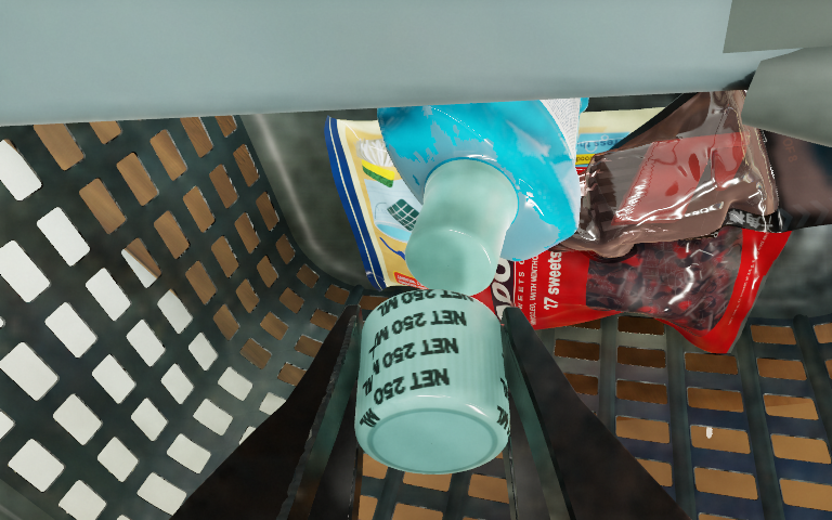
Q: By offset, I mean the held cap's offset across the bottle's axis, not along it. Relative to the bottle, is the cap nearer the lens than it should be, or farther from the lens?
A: Farther
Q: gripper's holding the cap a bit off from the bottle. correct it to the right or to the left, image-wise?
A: to the left
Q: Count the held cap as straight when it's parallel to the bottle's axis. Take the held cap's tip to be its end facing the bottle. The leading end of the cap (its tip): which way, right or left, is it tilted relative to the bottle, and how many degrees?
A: Left, 14°
